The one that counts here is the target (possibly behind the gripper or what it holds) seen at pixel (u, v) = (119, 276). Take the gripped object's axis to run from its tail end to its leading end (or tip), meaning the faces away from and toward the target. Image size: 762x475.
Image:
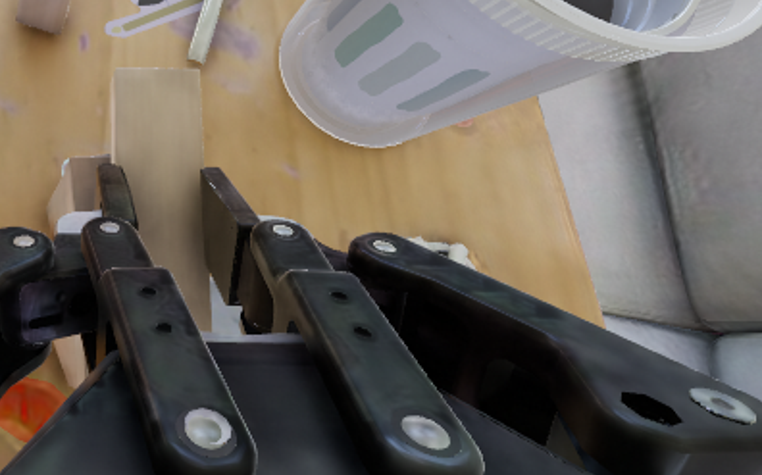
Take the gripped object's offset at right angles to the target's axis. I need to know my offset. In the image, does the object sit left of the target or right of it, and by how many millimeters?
Right of it, 9 mm
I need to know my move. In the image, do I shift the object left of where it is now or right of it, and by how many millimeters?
Left of it, 9 mm
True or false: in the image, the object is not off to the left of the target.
True
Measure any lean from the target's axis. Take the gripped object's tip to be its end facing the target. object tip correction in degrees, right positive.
-7.3
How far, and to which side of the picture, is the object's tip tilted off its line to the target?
7.3° to the right
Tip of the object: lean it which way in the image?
Left
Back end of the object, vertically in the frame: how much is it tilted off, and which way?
6.5°, down
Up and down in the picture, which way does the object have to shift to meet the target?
Down
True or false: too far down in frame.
False
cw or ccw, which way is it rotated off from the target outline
cw
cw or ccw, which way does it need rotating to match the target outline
ccw
